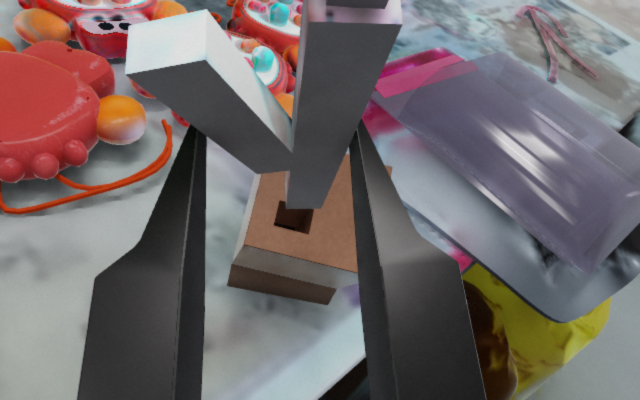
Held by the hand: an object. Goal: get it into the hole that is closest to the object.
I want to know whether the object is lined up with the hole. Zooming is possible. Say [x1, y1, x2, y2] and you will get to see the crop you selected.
[230, 140, 390, 300]
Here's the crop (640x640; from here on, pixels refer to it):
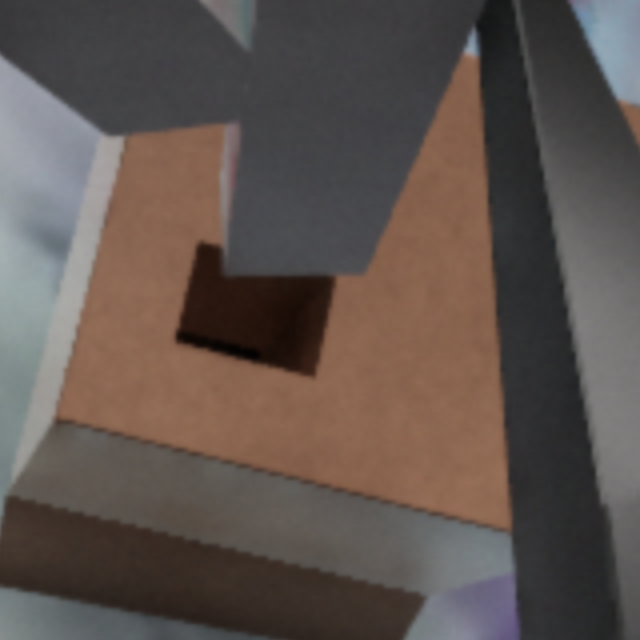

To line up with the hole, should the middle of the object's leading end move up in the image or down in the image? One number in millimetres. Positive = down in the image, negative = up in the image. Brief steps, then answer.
Leading end at [292, 226], hole at [256, 309]
Gap along the axis ≈ 32.0 mm
Pushed straight in, it lands at [214, 319]
Its miss has a component of 12.4 px down in the image
Scale that way ≈ 10.28 px/mm
Offset = 12.4 / 10.28 = 1.2 mm
Answer: -1.2

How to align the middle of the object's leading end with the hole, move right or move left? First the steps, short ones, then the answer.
Leading end at [292, 226], hole at [256, 309]
Gap along the axis ≈ 32.0 mm
Pushed straight in, it lands at [214, 319]
Its miss has a component of 42.6 px left
Scale that way ≈ 10.4 px/mm
Offset = 42.6 / 10.4 = 4.1 mm
Answer: Right

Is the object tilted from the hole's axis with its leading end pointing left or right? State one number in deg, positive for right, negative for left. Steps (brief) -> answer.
Leading end at [292, 226]
30 mm back along its center line: [333, 101]
If it were straight, that would be at [403, 95]
The difference has a component of 68.8 px left
At about 15.48 px/mm, that's 68.8 / 15.48 = 4.4 mm
Its rear end leans asin(4.4 / 30) = 8° that way, so its leading end points right
Answer: 8

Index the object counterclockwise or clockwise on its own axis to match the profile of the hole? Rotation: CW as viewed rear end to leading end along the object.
Clockwise

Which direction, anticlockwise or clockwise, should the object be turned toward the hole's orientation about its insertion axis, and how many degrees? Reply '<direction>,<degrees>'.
clockwise,14

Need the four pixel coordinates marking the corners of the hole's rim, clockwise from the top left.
[198, 240], [336, 278], [315, 378], [174, 341]

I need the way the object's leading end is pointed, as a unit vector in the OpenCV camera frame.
[-0.12, 0.25, 0.96]

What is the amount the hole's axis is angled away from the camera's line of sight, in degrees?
18°
